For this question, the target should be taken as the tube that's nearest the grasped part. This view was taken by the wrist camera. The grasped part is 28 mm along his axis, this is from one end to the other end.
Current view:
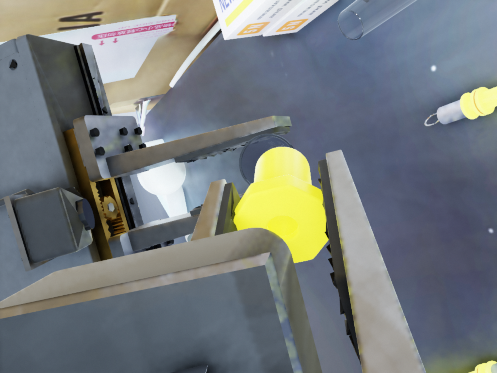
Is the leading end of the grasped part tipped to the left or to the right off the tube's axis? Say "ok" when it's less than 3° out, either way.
ok

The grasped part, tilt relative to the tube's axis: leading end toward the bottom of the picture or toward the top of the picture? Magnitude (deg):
up, 28.2°

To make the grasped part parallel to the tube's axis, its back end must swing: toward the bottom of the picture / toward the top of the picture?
up

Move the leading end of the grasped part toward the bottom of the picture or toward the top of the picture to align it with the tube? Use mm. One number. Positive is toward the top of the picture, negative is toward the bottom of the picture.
1.9

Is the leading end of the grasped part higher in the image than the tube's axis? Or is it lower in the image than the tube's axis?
lower

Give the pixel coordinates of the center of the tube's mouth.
(268, 163)

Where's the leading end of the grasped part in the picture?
(282, 170)

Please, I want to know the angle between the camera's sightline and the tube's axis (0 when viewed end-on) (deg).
2.7°

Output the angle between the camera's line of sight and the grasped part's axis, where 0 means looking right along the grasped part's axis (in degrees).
29.9°

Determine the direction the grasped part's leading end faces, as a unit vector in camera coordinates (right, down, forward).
[0.06, -0.53, 0.85]

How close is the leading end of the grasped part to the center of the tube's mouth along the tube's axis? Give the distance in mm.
Unclear from nearly end-on: about 9 to 25 mm. A look from the side would help.

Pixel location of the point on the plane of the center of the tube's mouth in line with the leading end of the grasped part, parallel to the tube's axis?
(282, 169)
